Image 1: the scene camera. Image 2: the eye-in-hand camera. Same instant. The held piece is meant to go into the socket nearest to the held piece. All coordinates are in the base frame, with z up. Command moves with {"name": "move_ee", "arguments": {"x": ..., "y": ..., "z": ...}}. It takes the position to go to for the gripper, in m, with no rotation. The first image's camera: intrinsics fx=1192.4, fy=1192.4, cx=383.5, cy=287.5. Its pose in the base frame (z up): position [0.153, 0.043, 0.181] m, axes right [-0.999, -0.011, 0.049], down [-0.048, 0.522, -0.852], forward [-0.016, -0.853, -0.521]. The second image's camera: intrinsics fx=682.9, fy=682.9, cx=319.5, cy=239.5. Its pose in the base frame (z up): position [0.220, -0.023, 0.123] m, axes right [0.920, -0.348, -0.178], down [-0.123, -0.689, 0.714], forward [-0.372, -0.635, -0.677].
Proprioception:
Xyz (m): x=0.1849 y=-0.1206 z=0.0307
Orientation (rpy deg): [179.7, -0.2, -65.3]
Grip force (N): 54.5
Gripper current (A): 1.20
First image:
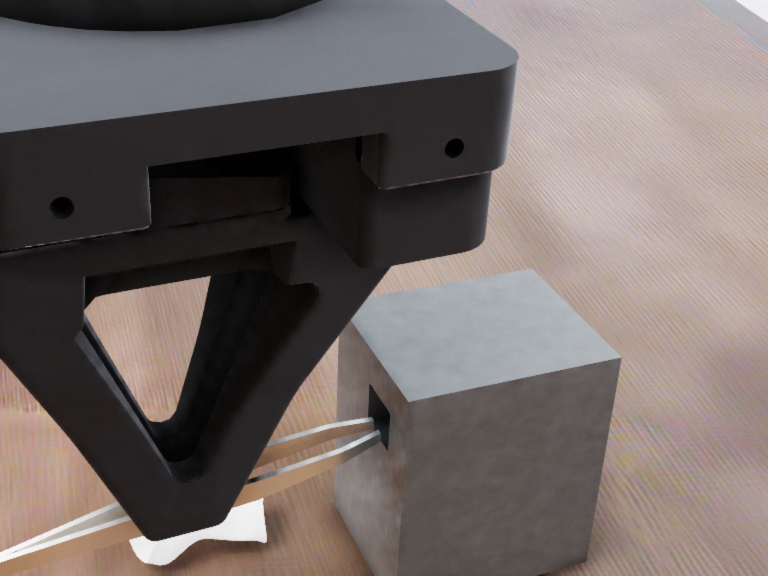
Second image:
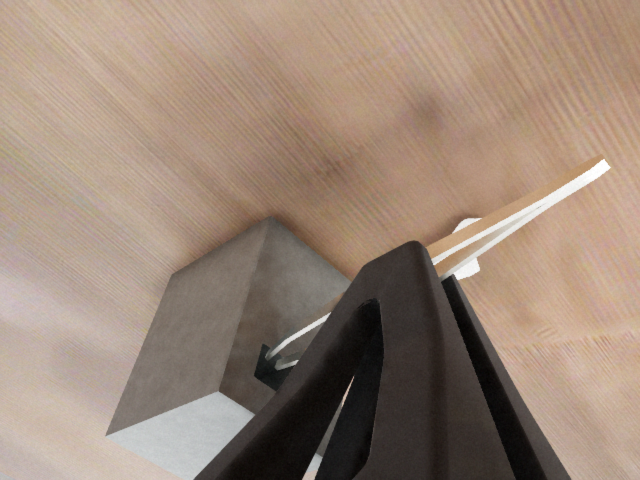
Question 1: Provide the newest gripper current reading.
1.20 A
